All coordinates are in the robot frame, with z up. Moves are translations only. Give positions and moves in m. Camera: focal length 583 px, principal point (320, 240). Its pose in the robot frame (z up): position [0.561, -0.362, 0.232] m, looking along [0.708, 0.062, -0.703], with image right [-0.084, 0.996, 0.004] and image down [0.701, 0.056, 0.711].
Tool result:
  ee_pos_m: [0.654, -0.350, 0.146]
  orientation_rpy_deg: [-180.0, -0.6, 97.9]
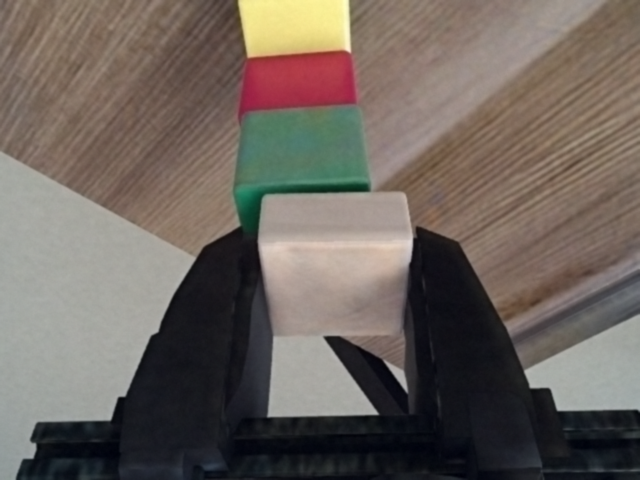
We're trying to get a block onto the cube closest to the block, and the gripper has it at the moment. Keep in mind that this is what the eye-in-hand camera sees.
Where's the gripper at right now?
[0.654, -0.350, 0.146]
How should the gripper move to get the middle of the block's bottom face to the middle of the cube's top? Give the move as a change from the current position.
[0.001, -0.006, -0.003]
